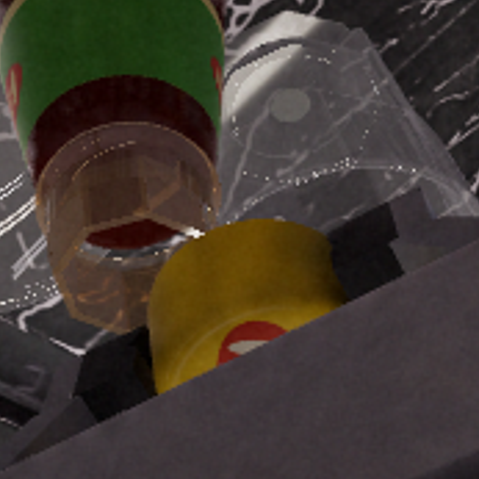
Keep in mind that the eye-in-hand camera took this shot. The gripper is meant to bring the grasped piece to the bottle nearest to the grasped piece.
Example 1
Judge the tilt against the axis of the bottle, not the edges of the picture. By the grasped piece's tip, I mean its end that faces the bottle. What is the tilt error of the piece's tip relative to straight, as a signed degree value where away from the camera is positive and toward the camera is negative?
+4.8°
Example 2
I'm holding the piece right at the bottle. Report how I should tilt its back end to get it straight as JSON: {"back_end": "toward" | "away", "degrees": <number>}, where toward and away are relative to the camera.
{"back_end": "away", "degrees": 4.8}
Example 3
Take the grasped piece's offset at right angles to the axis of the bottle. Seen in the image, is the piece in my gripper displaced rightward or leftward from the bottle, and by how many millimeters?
Rightward, 16.5 mm
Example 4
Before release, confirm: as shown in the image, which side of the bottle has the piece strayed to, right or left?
Right
